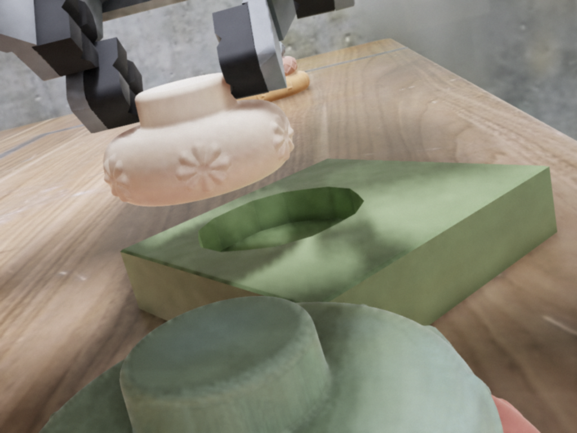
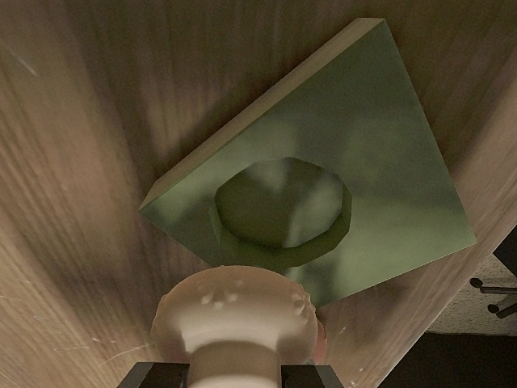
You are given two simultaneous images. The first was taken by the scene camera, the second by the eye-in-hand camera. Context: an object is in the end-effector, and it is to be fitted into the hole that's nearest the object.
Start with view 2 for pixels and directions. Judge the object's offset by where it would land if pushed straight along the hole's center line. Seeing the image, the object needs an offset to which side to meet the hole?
The right
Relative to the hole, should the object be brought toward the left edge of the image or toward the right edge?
It should be brought toward the right edge.
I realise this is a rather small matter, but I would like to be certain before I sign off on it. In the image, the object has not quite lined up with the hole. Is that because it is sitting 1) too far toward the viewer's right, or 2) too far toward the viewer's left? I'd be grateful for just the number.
2
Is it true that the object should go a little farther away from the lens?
No
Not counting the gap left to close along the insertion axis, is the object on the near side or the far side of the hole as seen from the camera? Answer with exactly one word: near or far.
far
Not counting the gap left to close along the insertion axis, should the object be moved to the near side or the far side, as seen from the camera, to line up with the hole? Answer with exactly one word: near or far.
near
